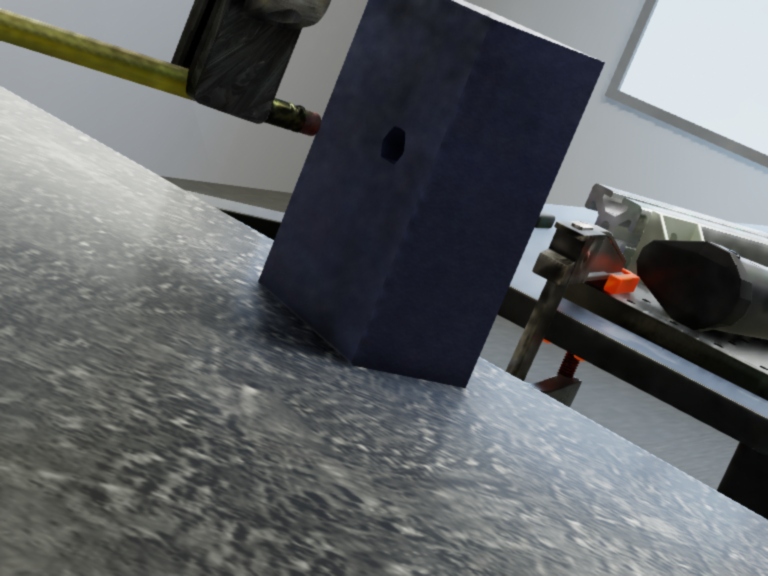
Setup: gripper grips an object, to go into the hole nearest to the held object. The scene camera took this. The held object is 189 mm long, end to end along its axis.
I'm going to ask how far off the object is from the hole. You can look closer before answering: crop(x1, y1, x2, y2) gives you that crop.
crop(240, 30, 450, 240)
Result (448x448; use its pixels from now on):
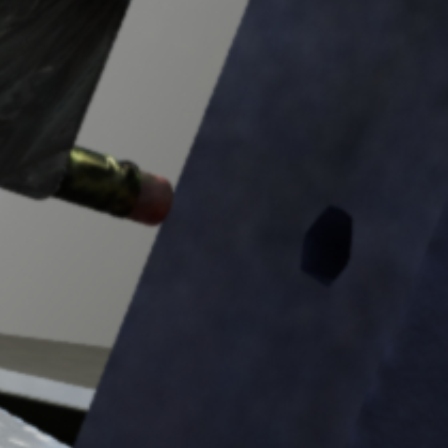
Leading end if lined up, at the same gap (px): (212, 213)
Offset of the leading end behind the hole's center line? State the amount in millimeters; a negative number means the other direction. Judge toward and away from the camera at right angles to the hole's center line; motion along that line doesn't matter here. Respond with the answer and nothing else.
+11.4
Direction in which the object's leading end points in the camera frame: [0.79, 0.20, 0.58]
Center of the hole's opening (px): (326, 248)
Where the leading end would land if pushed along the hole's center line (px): (274, 238)
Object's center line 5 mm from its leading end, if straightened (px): (127, 193)
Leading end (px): (161, 203)
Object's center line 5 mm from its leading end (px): (127, 192)
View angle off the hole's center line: 55°
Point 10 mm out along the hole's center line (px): (260, 228)
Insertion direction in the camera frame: [0.79, 0.19, 0.59]
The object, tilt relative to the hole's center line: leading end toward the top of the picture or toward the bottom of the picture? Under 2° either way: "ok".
ok
